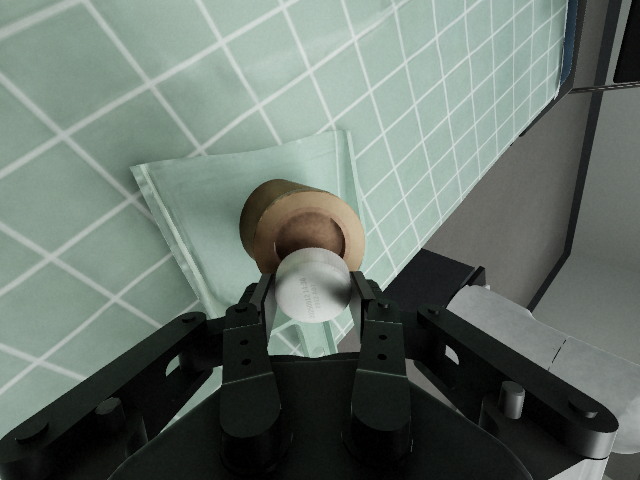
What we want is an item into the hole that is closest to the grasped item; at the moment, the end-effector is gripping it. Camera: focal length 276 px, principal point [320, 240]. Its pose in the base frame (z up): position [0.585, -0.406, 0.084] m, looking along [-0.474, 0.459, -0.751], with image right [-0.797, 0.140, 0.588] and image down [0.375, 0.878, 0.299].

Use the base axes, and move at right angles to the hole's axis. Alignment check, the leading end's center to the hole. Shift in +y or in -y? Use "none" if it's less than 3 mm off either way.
-y
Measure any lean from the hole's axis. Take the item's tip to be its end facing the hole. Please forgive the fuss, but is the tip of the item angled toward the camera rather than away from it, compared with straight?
Yes
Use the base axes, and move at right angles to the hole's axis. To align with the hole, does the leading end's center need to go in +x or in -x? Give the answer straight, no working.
-x
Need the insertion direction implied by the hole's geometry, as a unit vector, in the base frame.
[-0.47, 0.18, -0.86]
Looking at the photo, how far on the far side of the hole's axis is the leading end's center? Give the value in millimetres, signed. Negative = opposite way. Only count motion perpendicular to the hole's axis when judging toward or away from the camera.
+14
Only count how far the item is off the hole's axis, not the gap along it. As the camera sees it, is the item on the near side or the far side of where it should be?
the far side
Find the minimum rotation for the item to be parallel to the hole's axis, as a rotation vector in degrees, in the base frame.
[12, -6, -8]
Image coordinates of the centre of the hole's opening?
[310, 247]
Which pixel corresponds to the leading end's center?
[312, 277]
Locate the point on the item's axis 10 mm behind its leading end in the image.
[313, 289]
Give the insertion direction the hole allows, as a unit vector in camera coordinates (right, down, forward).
[-0.11, -0.28, 0.96]
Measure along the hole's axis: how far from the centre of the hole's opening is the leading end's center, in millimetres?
12 mm
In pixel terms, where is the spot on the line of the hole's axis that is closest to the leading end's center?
[312, 253]
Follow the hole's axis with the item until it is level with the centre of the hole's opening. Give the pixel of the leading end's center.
[311, 269]
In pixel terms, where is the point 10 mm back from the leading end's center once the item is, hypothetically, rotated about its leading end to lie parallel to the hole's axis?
[314, 285]
